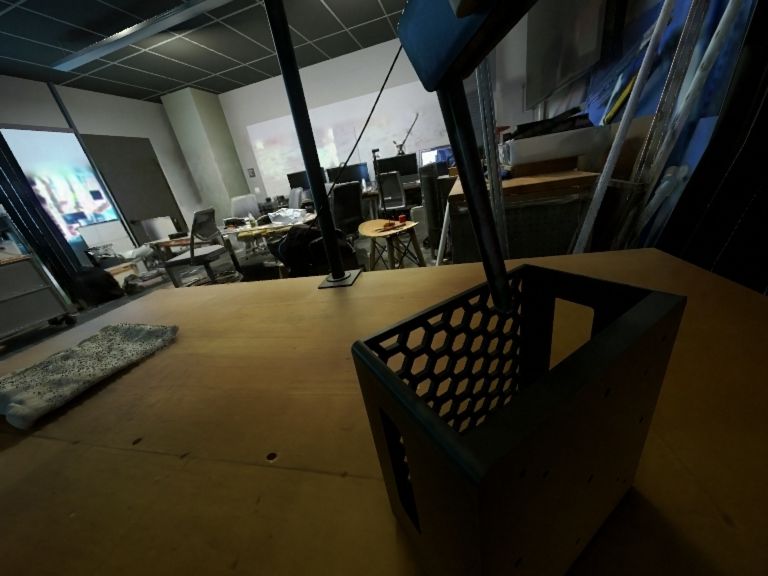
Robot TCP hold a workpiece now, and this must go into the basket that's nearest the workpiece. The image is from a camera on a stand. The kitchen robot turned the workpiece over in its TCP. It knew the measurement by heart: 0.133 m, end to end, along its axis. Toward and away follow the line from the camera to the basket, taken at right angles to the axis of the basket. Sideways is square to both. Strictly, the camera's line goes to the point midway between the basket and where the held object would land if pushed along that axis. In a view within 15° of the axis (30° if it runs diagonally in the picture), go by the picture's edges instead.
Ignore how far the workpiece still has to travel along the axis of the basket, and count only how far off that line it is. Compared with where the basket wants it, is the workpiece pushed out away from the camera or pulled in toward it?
Pushed out
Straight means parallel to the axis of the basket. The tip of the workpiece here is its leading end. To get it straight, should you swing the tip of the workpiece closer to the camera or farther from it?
closer
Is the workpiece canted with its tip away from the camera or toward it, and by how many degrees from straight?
Tip away from the camera, 9°
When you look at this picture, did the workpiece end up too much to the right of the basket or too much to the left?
left
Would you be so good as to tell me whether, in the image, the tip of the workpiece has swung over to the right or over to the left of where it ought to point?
It has swung 10° over to the right.
